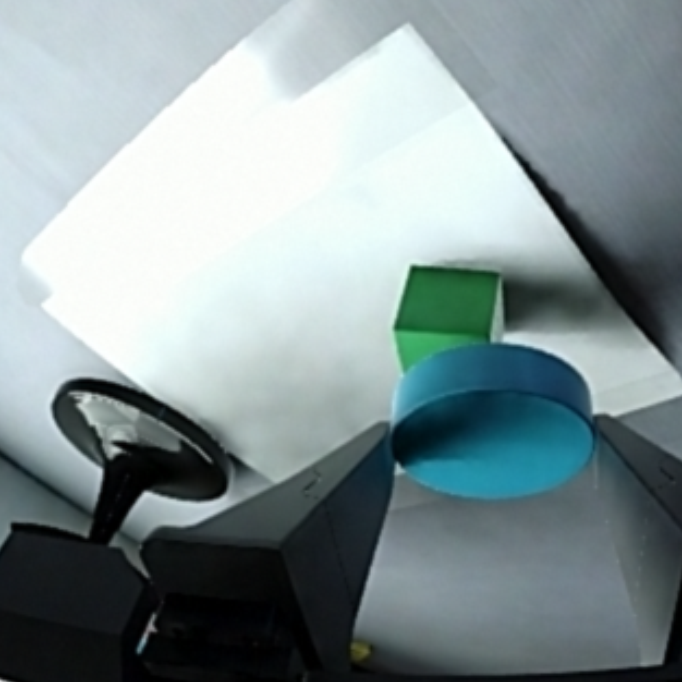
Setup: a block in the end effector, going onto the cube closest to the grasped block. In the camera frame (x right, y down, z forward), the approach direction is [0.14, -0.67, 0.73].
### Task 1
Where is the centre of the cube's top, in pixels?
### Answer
(444,364)

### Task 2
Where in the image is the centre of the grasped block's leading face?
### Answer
(492,404)

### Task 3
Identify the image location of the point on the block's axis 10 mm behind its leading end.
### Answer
(492,436)

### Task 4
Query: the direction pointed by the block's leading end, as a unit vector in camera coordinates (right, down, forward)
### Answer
[0.02, -0.66, 0.75]

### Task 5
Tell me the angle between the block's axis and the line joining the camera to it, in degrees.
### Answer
54°

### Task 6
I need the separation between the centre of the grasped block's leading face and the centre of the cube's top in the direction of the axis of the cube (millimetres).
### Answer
13.4 mm

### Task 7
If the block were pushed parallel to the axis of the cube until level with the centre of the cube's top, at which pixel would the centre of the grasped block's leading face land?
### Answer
(498,364)

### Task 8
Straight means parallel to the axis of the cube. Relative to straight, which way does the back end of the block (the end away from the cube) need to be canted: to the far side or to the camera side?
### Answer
Far side

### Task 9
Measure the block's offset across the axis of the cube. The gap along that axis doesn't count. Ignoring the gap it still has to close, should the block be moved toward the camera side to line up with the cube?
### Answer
No

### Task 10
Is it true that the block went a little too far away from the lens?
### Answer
No

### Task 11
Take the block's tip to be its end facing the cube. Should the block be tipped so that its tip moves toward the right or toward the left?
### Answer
Its tip should move toward the right.

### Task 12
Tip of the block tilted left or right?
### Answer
Left
